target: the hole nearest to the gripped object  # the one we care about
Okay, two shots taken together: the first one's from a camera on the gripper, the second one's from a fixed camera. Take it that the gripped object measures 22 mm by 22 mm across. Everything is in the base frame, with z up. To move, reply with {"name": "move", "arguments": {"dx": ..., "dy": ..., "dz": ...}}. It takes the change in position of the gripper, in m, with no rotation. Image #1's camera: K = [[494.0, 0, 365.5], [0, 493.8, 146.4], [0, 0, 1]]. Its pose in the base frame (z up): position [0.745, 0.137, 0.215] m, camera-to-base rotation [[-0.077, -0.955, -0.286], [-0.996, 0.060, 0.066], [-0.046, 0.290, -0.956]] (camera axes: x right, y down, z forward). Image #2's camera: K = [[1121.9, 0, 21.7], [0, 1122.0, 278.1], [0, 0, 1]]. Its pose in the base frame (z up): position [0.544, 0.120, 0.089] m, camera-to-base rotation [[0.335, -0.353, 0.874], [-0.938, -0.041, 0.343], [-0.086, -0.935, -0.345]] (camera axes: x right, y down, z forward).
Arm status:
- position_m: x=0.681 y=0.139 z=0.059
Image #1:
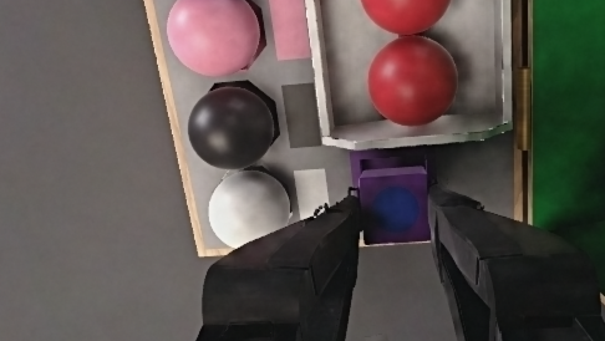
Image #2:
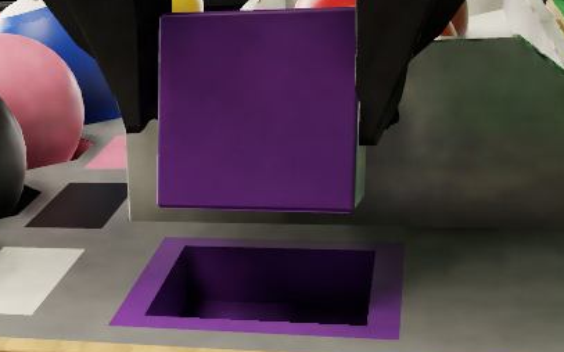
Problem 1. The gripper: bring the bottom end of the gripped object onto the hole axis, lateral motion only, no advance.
{"name": "move", "arguments": {"dx": 0.000, "dy": 0.000, "dz": 0.000}}
